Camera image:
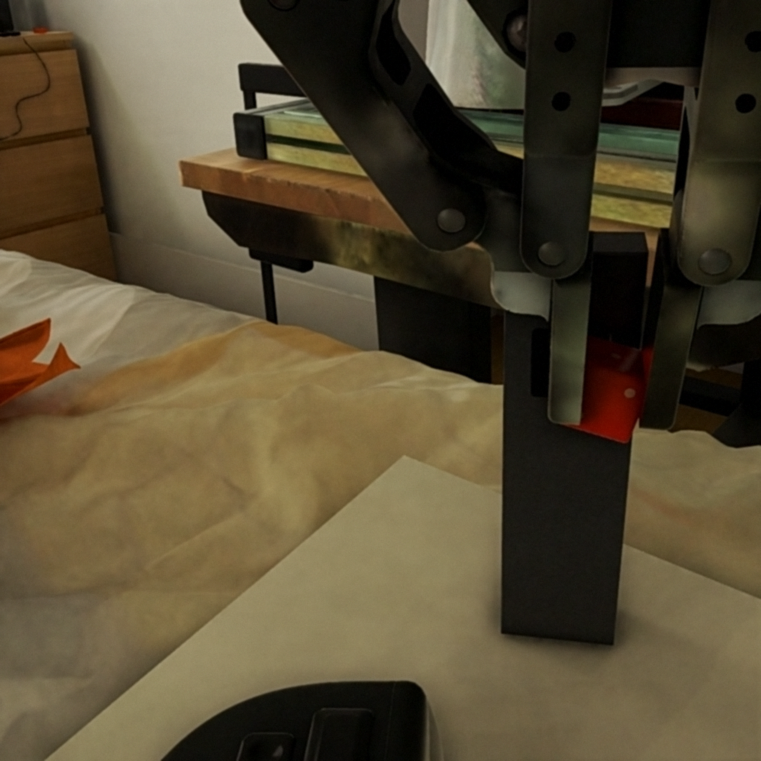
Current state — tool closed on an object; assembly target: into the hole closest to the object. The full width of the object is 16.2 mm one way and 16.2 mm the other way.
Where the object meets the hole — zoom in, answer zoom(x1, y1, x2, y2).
zoom(460, 200, 730, 470)
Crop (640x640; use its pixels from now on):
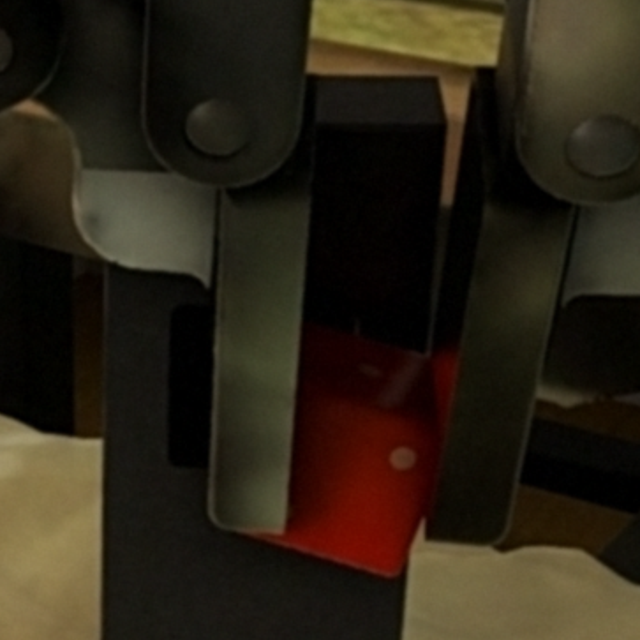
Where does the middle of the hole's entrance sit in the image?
(260,391)
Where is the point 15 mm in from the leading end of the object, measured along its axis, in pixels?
(341,478)
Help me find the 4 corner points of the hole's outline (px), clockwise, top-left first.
(170,304), (361,310), (349,476), (165,467)
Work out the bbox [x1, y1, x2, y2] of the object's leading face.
[235, 311, 452, 500]
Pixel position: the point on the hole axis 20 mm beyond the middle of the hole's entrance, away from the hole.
(257,486)
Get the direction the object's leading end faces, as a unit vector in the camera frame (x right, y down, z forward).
[0.23, -0.44, 0.87]
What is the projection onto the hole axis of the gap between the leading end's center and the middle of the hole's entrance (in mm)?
4.2 mm
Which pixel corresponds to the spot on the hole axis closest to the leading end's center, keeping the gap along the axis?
(260,409)
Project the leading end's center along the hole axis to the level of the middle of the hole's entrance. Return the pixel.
(340,388)
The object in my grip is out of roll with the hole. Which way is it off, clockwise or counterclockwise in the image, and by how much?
Clockwise, by 15.1°.
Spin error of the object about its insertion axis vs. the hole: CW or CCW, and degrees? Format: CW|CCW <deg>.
CW 15.1
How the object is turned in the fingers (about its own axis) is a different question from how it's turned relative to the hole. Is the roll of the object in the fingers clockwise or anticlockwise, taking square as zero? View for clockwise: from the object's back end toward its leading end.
Clockwise
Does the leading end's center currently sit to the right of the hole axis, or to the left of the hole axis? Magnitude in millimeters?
Right, 7.7 mm
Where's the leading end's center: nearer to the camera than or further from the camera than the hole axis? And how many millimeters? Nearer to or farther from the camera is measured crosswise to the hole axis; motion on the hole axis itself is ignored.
Nearer, 0.2 mm
